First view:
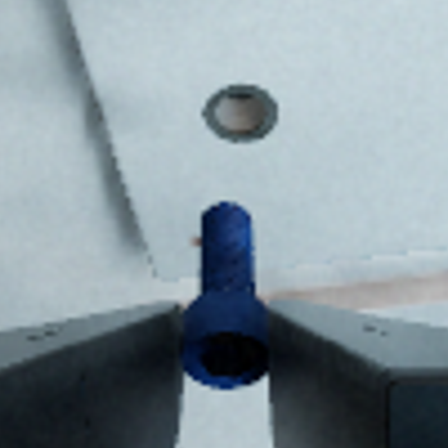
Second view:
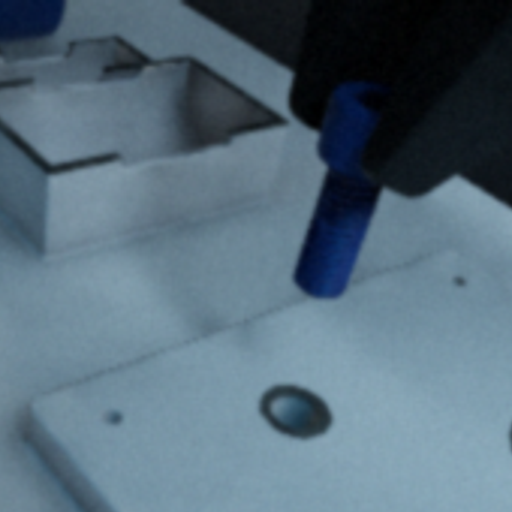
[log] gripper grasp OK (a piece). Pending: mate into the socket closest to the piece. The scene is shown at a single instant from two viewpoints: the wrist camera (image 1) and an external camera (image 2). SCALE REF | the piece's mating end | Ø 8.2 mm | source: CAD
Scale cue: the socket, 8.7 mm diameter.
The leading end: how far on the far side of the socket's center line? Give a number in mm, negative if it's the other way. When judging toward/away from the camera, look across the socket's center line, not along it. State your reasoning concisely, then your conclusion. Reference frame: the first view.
The first view: leading end at (226, 221), socket at (240, 114)
The second view: leading end at (318, 284), socket at (295, 410)
Let g be the gap along the axis, d the offset away from the first view's camera, and s the offset to the right in the first view
s ≈ -2.4 mm
In the first view it looks 16.5 mm out along the axis: 0.6 g + 0.8 d + 0.01 s = 16.5
In the second view it looks 19.2 mm out along the axis: 0.76 g - 0.47 d - 0.45 s = 19.2
Solving: g = 25.0 mm, d = 1.9 mm
Answer: 1.9
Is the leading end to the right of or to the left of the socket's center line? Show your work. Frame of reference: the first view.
Leading end at (226, 221), socket at (240, 114)
Gap along the axis ≈ 25.0 mm
Pushed straight in, it lands at (227, 122)
Its miss has a component of 13.7 px to the left
Scale that way ≈ 5.81 px/mm
Offset = 13.7 / 5.81 = 2.4 mm
Answer: Left
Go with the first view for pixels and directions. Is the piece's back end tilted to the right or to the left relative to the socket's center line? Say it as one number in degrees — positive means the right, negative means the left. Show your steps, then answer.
Leading end at (226, 221)
20 mm back along its center line: (226, 316)
If it were straight, that would be at (226, 317)
The difference has a component of 0.4 px to the right
At about 7.08 px/mm, that's 0.4 / 7.08 = 0.1 mm
Its back end leans asin(0.1 / 20) = 0° that way
Answer: 0
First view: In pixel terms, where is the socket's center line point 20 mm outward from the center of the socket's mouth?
(241, 190)
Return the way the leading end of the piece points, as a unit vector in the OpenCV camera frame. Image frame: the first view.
[0.07, -0.71, 0.70]
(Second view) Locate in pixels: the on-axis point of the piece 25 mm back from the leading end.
(371, 127)
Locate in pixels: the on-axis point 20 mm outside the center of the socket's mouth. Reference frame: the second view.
(328, 317)
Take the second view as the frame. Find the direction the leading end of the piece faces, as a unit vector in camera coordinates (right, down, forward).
[-0.16, 0.70, 0.70]
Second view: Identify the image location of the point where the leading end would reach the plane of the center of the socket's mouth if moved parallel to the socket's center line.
(279, 404)
